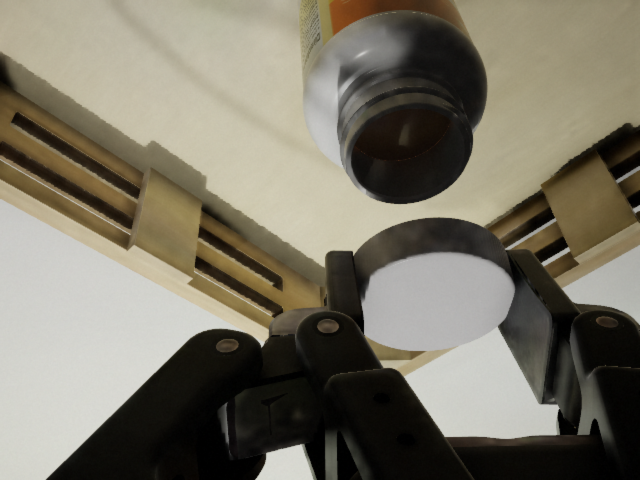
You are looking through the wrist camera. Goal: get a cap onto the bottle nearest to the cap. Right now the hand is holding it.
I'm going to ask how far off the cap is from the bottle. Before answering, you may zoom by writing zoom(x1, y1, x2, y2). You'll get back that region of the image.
zoom(280, 40, 640, 400)
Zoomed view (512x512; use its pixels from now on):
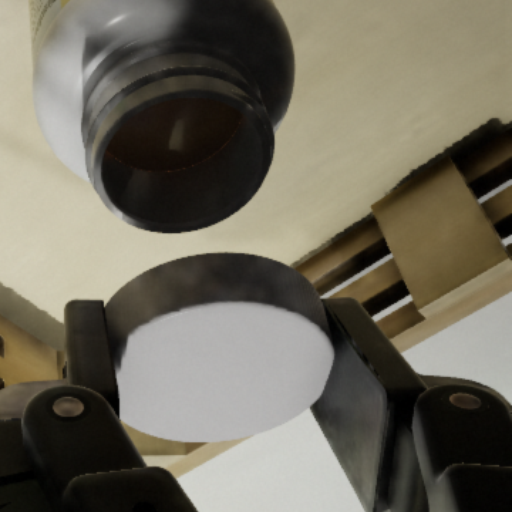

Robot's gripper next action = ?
Tilt the cap's back end 2.7 degrees right and 3.1 degrees towards the camera, pivoting on its leading end. Shift the cap 2.1 mm right and 11.6 mm towards the camera. Then push it straight on.
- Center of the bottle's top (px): (182, 167)
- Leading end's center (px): (208, 330)
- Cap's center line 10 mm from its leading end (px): (215, 375)
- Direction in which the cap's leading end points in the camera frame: [-0.02, -0.74, 0.67]

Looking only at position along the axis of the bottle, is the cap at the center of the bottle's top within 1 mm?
No
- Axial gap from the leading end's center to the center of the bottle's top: 32.8 mm
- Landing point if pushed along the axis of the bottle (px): (181, 213)
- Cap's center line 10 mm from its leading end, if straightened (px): (218, 372)
